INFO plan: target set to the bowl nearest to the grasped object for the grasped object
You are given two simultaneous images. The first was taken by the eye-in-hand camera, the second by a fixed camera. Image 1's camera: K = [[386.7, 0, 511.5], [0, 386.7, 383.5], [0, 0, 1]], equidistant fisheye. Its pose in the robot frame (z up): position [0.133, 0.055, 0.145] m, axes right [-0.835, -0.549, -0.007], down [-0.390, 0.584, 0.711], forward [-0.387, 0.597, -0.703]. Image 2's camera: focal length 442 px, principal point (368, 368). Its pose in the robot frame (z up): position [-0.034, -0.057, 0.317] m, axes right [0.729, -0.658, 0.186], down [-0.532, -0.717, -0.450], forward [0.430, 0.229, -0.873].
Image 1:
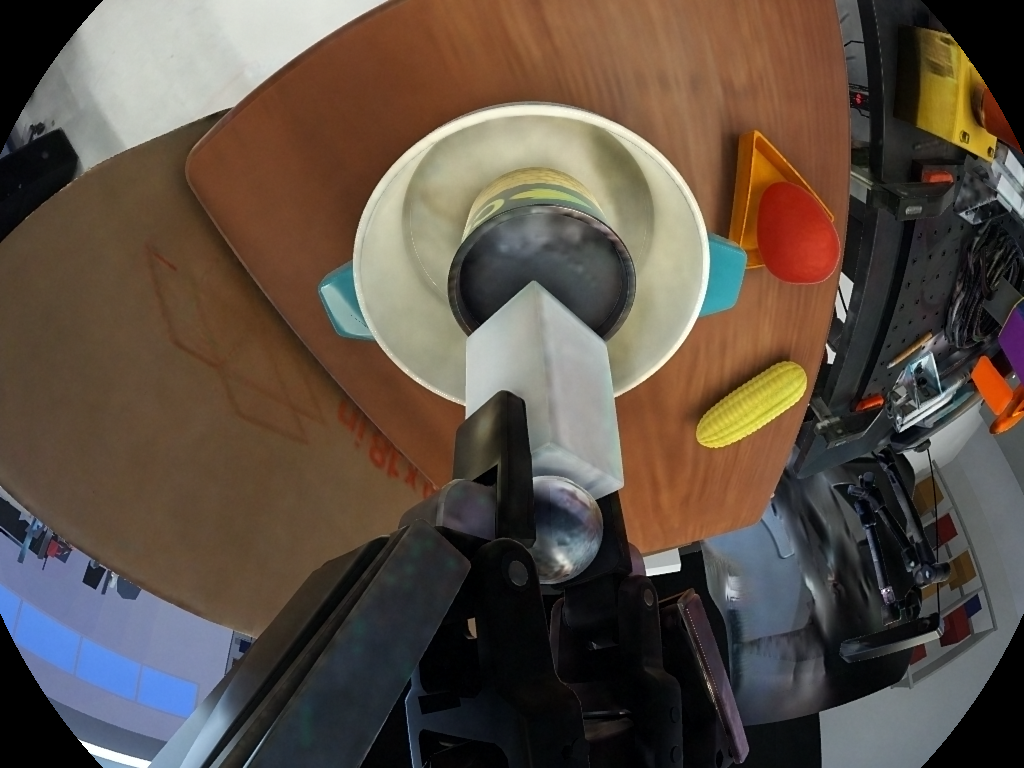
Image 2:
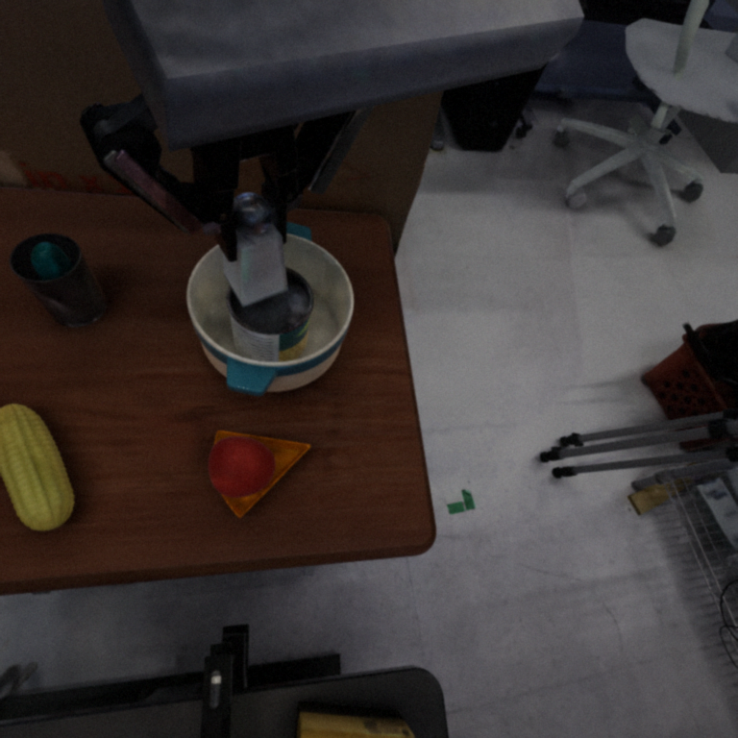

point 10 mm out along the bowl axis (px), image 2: (273, 284)
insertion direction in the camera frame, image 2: [-0.19, 0.45, 0.87]
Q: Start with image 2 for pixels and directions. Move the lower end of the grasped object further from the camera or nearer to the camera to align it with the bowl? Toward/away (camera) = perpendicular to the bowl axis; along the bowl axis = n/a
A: nearer
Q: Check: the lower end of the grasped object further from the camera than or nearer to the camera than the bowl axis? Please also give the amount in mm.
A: further, 4 mm
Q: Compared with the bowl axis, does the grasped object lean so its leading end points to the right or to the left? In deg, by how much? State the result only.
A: right, 1°
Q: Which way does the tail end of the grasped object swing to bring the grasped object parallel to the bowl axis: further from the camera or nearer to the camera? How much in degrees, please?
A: 0°
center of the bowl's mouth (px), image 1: (533, 297)
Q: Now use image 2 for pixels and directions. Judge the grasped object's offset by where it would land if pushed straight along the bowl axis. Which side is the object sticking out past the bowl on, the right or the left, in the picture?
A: left
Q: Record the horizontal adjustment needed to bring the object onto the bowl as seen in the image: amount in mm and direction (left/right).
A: 12 mm right
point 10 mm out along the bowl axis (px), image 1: (535, 314)
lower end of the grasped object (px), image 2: (256, 283)
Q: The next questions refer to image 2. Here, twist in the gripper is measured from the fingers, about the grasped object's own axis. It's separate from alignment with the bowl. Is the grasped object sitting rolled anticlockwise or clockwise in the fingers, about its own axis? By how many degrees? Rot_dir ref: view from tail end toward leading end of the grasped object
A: 0°
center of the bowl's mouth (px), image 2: (273, 292)
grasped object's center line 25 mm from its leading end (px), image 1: (540, 393)
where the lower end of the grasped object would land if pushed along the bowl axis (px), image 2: (256, 288)
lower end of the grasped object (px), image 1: (537, 339)
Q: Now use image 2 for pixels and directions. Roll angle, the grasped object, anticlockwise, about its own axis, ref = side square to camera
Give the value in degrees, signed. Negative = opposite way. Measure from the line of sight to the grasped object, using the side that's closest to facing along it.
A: 22
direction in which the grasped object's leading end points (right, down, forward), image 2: [-0.17, 0.45, 0.87]
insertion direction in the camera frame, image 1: [0.01, -0.71, 0.70]
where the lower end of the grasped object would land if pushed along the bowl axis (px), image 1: (536, 327)
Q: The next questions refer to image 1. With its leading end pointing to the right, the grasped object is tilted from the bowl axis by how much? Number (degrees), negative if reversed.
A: 0
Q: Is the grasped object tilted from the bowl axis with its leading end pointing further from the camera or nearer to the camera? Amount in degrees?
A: nearer, 1°
